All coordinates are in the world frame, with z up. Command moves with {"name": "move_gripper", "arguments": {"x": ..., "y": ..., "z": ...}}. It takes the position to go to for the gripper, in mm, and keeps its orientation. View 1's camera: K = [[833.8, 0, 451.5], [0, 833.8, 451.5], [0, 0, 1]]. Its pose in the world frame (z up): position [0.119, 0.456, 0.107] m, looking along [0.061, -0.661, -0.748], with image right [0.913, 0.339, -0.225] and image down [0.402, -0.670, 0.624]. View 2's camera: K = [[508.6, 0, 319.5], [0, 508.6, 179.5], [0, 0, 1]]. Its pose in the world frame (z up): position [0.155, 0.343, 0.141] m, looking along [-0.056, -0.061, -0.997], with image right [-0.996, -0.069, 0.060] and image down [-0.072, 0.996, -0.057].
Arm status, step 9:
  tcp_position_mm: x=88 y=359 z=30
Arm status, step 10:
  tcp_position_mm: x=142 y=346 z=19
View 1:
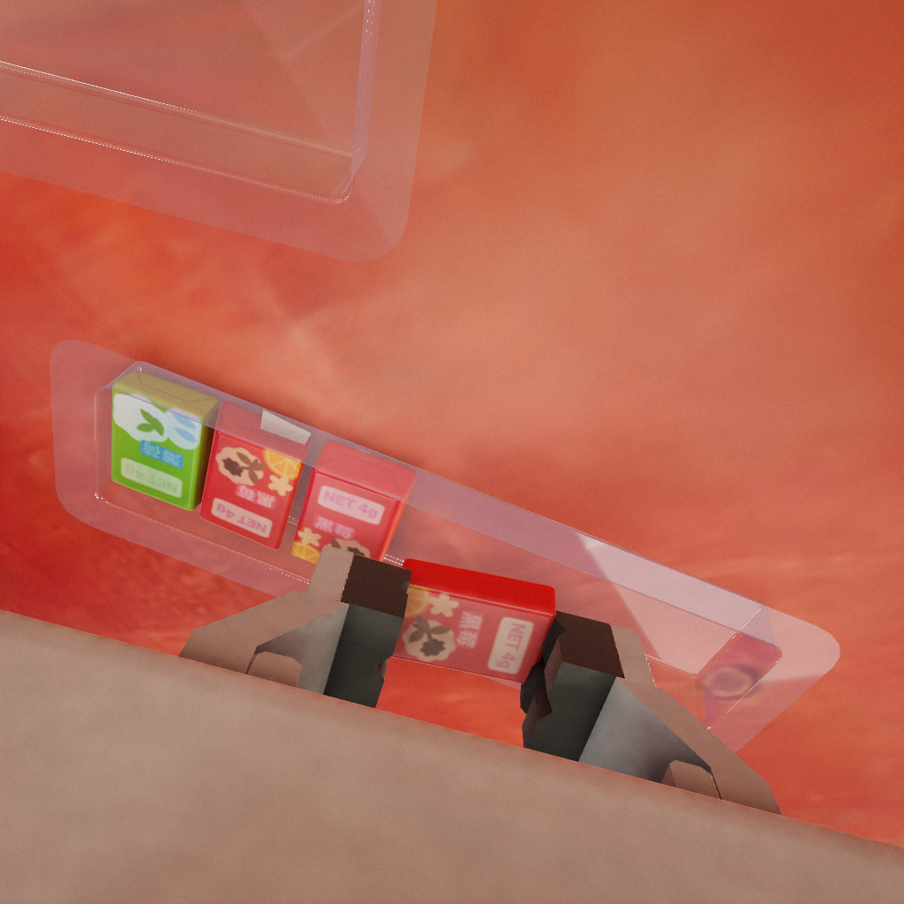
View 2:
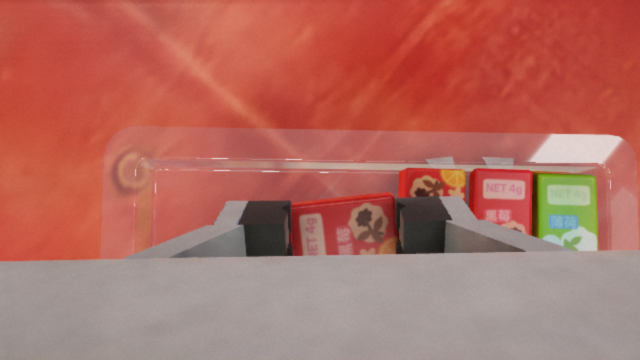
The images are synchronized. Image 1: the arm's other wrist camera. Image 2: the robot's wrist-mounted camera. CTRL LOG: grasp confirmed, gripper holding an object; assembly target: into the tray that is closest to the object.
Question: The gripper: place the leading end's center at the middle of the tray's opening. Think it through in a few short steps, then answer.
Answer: Now at x=142 y=346 z=19
Move by x=-10 y=-3 z=-6
x: 142 - 10 = 132
y: 346 - 3 = 343
z: 19 - 6 = 13
So: {"name": "move_gripper", "arguments": {"x": 132, "y": 343, "z": 13}}
